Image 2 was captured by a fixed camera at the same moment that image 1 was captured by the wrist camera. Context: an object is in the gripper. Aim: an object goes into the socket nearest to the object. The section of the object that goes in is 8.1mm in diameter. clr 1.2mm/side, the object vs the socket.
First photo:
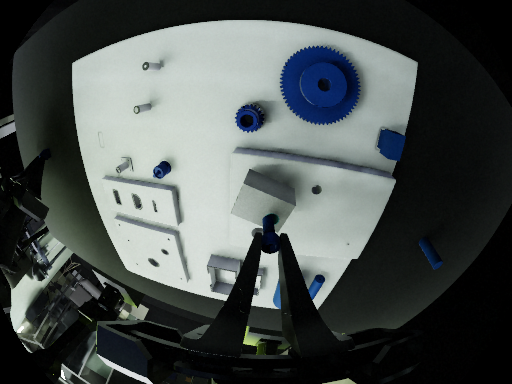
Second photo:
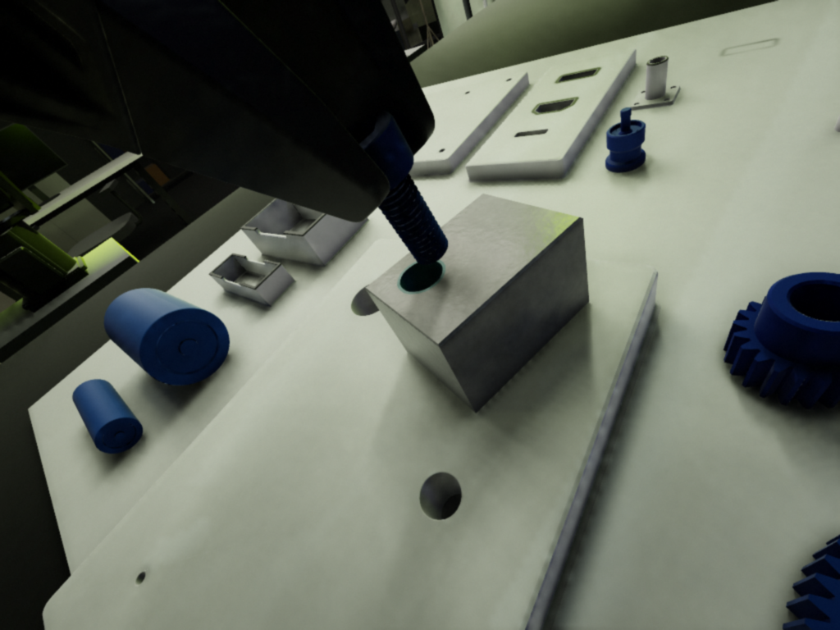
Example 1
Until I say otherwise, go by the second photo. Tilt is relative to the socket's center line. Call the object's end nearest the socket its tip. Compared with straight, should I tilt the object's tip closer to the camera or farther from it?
Closer to the camera.
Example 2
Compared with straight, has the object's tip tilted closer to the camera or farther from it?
Farther from the camera.
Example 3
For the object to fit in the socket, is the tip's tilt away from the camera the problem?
Yes
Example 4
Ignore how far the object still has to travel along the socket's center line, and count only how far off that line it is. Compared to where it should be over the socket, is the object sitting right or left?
right
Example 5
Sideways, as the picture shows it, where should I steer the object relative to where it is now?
Further left
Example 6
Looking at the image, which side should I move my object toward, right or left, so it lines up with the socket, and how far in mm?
Left, 4.6 mm
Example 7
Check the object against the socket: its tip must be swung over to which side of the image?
Left
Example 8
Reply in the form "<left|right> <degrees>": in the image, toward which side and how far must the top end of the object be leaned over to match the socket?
right 7
